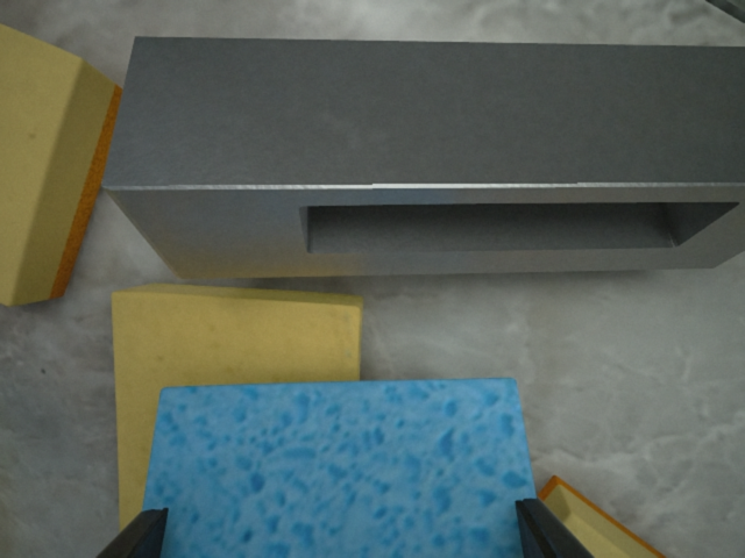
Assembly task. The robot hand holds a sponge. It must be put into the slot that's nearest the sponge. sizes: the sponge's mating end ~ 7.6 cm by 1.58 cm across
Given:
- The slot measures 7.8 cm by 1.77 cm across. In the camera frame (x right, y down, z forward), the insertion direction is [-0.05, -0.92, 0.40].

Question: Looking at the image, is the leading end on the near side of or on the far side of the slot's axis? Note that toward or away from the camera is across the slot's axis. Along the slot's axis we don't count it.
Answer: Far side

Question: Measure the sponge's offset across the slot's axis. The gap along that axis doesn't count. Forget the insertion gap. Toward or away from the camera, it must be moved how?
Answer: Toward the camera

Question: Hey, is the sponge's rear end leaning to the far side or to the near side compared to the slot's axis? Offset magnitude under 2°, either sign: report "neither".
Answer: neither

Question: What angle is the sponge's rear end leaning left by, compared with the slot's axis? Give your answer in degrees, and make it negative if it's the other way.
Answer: 0

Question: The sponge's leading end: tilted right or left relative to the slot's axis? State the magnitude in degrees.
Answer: 0°

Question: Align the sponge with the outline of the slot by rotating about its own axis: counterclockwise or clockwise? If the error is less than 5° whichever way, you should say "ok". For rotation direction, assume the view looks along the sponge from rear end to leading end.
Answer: ok
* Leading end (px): (342, 383)
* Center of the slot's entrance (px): (511, 229)
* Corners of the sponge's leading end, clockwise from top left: (160, 381), (515, 371), (493, 385), (183, 394)
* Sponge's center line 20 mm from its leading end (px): (343, 478)
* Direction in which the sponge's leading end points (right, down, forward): [-0.04, -0.91, 0.40]
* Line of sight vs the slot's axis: 62°
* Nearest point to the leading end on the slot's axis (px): (532, 339)
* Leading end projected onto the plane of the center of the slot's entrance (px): (340, 296)
